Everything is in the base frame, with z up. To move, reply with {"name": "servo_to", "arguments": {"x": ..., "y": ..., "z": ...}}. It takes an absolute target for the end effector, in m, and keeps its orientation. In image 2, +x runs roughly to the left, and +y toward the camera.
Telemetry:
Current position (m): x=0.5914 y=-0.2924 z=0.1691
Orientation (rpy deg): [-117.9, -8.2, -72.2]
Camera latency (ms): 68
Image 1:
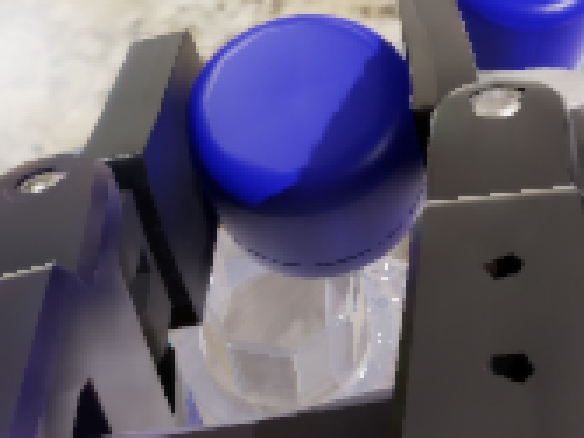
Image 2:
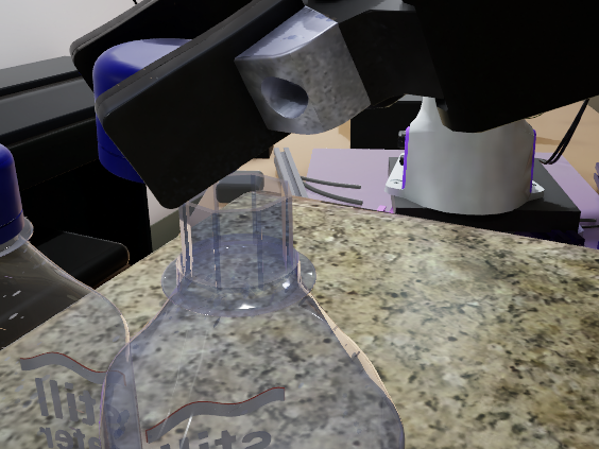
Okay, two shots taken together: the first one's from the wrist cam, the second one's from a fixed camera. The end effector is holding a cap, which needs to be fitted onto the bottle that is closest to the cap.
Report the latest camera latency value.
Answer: 68 ms

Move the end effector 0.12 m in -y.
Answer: {"name": "servo_to", "arguments": {"x": 0.5914, "y": -0.4124, "z": 0.1691}}

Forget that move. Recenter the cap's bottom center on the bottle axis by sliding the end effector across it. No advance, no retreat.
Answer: {"name": "servo_to", "arguments": {"x": 0.5794, "y": -0.2889, "z": 0.1691}}
